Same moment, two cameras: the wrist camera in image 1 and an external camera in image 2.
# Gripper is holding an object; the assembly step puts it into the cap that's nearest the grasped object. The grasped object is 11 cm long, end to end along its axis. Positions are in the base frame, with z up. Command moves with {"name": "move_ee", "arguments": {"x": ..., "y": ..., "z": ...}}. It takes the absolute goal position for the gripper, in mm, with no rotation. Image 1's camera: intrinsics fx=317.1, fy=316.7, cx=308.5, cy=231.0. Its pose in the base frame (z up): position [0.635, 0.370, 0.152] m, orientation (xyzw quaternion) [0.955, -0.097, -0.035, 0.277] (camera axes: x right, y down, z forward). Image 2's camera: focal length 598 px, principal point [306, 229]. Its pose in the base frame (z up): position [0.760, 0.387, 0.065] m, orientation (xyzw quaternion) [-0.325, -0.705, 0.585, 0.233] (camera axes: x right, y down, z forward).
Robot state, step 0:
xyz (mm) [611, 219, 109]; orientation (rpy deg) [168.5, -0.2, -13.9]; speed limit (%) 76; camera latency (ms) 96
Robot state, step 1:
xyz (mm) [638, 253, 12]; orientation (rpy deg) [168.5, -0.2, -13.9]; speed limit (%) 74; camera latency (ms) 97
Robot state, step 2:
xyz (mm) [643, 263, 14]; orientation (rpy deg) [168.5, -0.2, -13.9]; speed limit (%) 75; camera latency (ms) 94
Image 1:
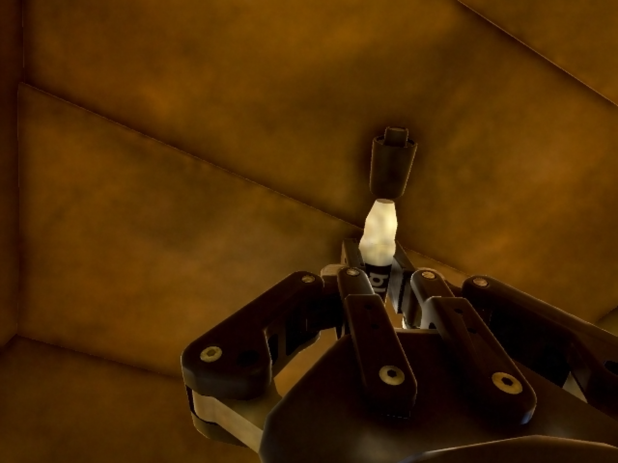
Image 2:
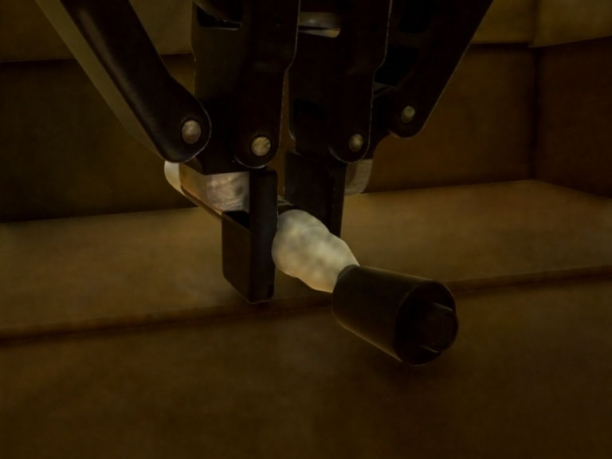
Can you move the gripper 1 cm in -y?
{"name": "move_ee", "arguments": {"x": 643, "y": 253, "z": 14}}

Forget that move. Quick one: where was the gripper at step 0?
[611, 219, 109]
